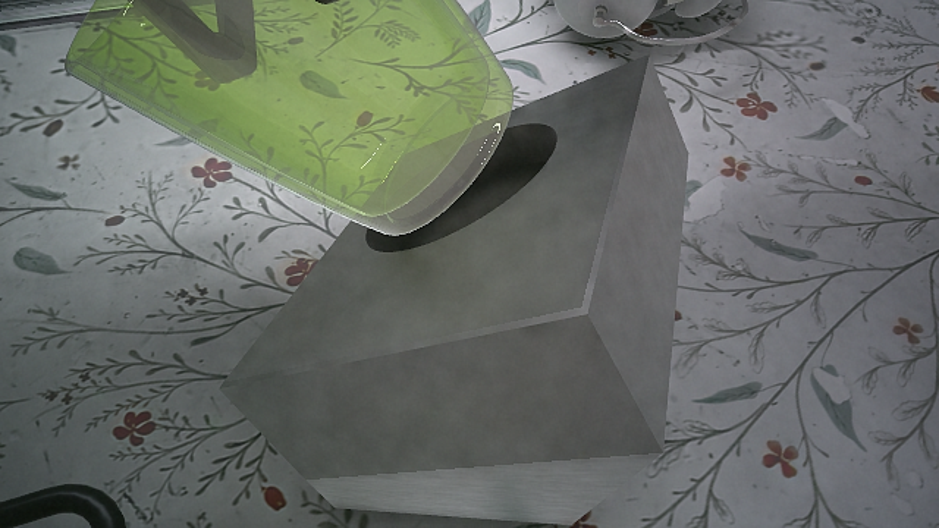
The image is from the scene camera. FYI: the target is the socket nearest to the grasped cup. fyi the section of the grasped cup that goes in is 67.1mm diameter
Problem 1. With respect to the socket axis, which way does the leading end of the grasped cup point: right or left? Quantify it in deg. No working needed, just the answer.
Right, 18°
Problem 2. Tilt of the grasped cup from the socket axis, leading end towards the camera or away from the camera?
Away
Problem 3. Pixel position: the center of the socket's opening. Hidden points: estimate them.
(457, 183)
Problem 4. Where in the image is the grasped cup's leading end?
(442, 154)
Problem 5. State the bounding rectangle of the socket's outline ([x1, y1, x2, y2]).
[365, 123, 556, 251]
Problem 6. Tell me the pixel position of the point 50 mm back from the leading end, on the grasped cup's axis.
(310, 45)
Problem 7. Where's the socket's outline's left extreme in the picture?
(365, 239)
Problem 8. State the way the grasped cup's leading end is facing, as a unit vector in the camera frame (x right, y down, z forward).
[0.70, 0.51, 0.51]
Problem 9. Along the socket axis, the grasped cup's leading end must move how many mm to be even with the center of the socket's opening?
10.7 mm
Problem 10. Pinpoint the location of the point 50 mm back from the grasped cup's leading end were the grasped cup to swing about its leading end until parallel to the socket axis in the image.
(353, 3)
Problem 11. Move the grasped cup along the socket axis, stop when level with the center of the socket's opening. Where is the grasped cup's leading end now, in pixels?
(459, 182)
